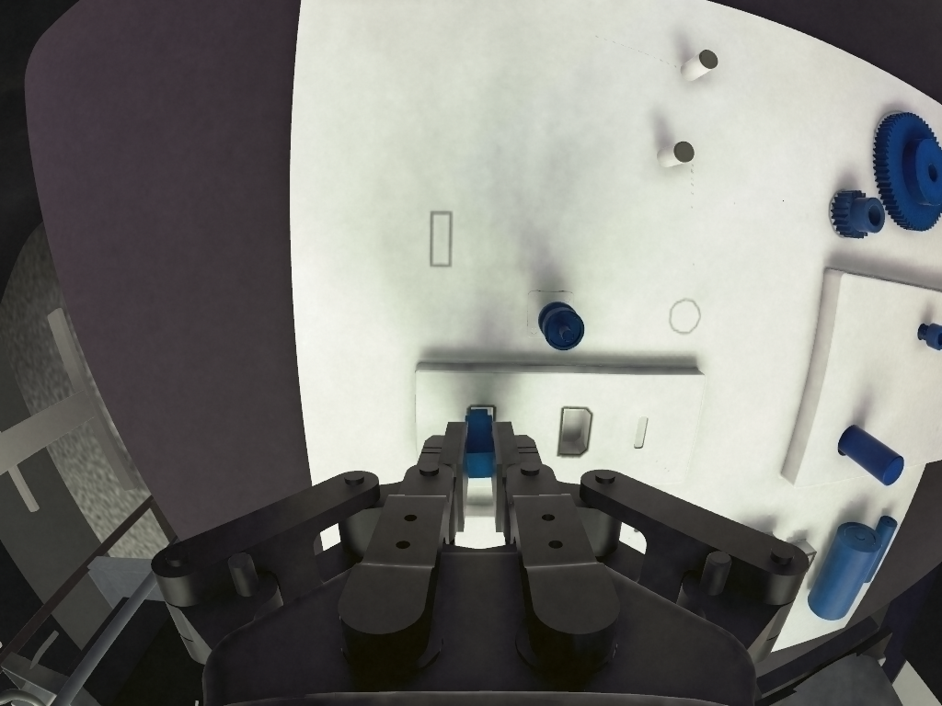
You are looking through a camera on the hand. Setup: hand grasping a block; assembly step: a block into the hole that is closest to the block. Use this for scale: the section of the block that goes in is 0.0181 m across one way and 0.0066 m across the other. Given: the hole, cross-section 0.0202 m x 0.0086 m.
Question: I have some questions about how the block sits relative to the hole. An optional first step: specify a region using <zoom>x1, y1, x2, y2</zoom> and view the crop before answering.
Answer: <zoom>400, 350, 520, 470</zoom>
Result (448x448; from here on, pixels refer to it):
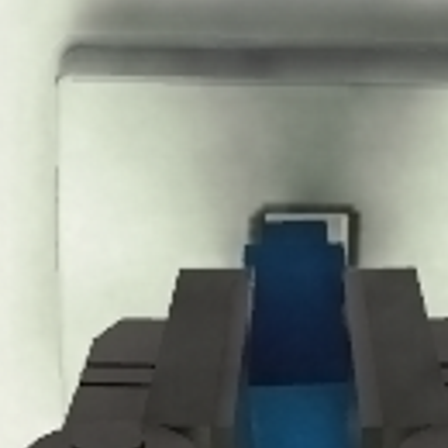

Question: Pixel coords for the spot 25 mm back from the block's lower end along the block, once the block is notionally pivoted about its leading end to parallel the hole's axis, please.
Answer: (303, 424)

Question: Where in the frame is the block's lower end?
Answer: (300, 300)

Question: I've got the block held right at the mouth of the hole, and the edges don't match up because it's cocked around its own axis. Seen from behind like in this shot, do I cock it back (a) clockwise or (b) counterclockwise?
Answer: a

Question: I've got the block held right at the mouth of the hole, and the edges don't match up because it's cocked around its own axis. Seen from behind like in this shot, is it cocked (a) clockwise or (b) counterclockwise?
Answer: b

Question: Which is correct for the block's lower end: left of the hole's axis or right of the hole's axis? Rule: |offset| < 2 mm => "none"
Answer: none

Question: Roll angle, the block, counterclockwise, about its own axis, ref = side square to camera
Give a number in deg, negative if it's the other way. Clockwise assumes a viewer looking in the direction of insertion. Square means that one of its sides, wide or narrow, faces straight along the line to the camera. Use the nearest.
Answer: 3

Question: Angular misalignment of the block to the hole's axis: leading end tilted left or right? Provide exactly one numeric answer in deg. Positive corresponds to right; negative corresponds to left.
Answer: 0

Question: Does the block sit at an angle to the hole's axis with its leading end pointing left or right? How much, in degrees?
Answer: 0 degrees

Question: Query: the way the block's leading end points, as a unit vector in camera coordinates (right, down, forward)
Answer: [0.01, -0.28, 0.96]

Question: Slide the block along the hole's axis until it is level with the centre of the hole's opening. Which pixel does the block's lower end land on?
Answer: (300, 280)

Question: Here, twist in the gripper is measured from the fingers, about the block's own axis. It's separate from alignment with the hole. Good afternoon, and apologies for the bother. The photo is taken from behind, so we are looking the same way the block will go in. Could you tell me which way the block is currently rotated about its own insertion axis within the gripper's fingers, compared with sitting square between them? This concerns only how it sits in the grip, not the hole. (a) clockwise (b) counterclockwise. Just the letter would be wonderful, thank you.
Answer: b

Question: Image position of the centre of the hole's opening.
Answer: (304, 304)

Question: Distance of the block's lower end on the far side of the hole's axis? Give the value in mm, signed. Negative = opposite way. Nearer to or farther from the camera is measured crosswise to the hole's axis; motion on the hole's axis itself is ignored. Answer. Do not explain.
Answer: -2.7

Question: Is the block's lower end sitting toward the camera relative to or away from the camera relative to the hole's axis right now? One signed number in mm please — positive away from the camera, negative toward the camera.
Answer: -2.7

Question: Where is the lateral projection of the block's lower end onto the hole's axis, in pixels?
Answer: (304, 325)
